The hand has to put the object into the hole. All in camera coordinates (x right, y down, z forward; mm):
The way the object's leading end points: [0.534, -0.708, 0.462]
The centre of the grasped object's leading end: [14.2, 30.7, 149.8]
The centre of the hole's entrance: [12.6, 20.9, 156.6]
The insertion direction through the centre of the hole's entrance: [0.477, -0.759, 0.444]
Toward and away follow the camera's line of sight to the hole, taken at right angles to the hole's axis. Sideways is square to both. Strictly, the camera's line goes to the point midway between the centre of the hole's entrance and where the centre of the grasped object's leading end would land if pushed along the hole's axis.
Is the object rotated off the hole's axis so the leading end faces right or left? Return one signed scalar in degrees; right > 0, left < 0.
4
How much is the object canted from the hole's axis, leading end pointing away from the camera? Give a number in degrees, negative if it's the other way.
2
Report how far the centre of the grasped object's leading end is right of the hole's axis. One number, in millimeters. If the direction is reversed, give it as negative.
6.9
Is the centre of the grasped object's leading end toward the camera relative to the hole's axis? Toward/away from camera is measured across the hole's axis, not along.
Yes
